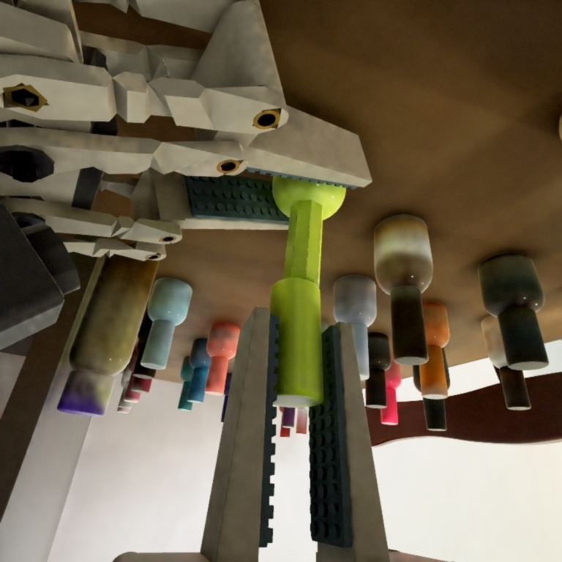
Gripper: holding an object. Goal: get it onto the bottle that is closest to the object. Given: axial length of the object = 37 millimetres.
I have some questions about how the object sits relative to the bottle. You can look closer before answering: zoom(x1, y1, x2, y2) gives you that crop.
zoom(170, 230, 370, 430)
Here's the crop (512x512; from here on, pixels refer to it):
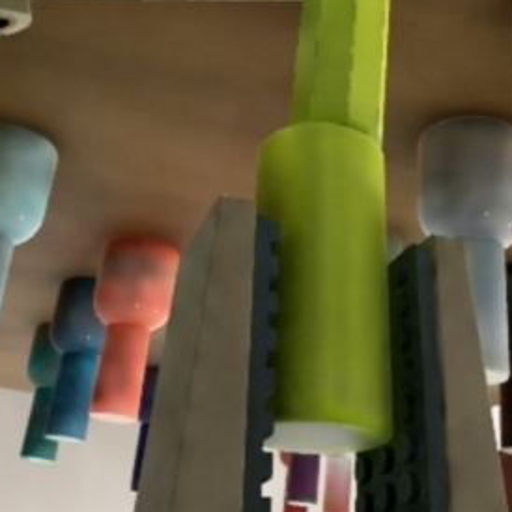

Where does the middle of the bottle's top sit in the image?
(335, 139)

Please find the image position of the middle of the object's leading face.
(320, 153)

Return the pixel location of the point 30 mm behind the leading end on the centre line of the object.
(316, 379)

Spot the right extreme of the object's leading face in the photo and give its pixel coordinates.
(383, 155)

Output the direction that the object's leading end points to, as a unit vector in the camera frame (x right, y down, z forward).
[0.04, -0.85, 0.52]

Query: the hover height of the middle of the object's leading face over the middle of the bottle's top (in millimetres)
3 mm

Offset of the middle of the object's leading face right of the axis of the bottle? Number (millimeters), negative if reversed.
-2

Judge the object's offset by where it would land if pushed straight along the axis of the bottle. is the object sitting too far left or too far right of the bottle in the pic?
too far left

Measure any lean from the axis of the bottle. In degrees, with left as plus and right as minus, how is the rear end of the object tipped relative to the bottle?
-3.2°

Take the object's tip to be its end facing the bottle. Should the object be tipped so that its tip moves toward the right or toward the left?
Its tip should move toward the right.

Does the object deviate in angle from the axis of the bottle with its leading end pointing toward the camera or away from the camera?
Away

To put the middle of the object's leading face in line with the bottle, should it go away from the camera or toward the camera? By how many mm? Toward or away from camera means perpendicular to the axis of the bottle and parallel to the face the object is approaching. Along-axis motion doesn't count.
Away, 2 mm

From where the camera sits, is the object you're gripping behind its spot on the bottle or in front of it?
In front
